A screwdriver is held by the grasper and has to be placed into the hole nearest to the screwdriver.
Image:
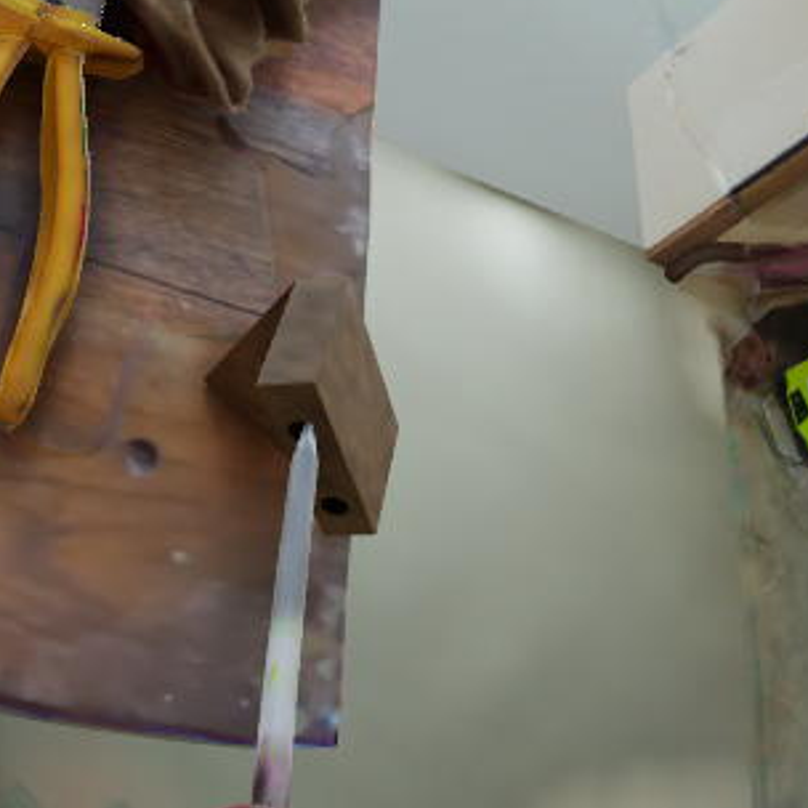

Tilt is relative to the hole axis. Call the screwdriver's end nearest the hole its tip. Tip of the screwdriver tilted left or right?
Left
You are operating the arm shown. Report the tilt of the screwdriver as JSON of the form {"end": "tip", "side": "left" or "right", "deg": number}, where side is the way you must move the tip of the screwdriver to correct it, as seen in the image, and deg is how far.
{"end": "tip", "side": "right", "deg": 5}
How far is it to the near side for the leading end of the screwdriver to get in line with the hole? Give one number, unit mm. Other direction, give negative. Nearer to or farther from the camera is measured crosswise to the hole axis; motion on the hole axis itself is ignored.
-5.1
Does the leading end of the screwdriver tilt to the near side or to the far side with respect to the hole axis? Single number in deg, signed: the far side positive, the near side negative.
9
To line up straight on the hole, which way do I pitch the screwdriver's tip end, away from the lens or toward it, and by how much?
Toward the lens, 9°
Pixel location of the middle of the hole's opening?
(302, 431)
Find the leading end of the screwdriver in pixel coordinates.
(309, 426)
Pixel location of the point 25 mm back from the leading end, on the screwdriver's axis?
(297, 505)
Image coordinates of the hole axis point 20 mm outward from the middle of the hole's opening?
(281, 499)
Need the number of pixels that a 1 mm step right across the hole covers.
4.5
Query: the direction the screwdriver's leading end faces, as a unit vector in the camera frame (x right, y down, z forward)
[-0.04, -0.45, 0.89]
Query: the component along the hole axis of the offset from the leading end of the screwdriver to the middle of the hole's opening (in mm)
2.5 mm
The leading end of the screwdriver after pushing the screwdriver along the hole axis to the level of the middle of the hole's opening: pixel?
(311, 418)
